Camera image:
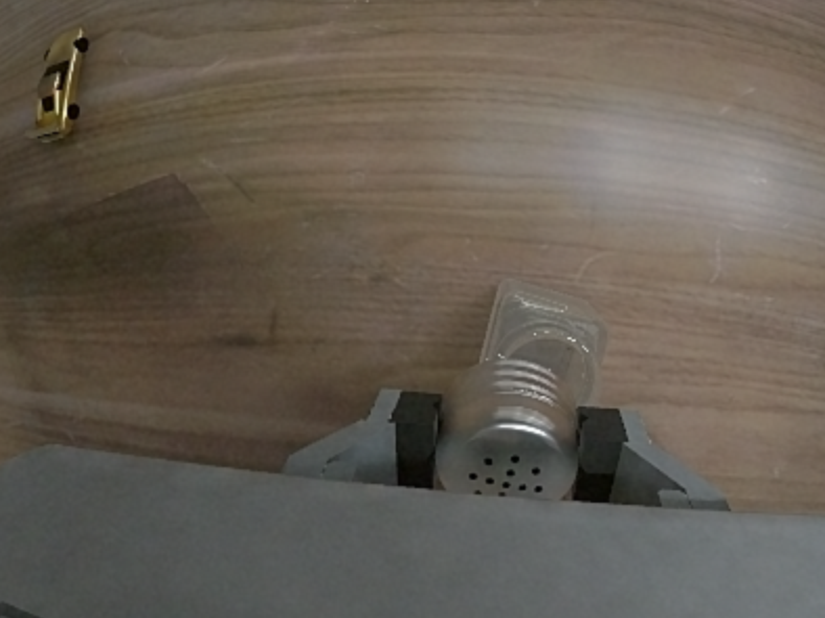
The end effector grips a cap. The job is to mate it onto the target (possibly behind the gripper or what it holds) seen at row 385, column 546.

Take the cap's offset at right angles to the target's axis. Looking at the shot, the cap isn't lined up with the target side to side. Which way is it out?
Left

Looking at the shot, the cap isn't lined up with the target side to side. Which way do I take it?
Right

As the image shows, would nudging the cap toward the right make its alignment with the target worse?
No

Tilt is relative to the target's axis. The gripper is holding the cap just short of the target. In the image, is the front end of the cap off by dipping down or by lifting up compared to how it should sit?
up

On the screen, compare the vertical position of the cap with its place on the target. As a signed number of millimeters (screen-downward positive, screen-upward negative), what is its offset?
+3.7 mm

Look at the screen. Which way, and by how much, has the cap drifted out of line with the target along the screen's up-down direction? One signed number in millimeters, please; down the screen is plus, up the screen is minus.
+3.7 mm

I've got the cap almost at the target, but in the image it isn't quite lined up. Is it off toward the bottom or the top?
bottom
